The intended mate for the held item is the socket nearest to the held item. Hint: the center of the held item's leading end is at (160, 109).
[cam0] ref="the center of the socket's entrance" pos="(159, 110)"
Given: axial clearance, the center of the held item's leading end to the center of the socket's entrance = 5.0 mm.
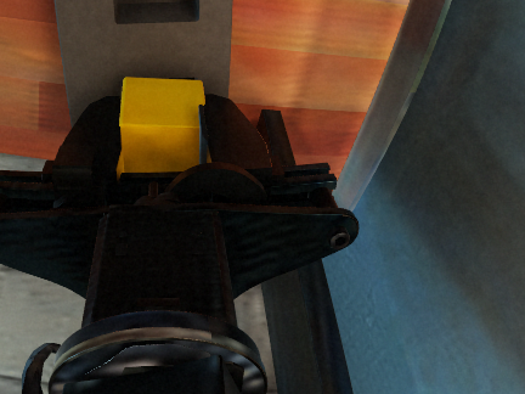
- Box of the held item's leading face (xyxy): [121, 75, 202, 139]
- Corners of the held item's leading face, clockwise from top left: (123, 75), (202, 79), (194, 139), (121, 136)
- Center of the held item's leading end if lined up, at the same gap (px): (160, 118)
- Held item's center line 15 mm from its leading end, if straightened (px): (161, 134)
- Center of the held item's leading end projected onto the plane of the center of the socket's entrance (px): (160, 101)
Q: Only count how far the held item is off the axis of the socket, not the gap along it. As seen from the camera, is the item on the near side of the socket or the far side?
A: near
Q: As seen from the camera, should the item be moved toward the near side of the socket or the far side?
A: far
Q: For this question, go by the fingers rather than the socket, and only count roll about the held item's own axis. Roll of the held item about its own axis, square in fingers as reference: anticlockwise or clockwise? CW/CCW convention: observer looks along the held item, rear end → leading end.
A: Clockwise
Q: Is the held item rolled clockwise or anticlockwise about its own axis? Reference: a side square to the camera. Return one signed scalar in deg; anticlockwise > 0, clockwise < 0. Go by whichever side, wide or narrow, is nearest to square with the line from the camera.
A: -5
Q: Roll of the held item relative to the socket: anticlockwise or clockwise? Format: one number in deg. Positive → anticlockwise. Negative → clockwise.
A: -5
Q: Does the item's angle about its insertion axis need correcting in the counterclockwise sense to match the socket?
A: Yes.
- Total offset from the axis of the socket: 0.44 cm
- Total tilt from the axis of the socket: 1°
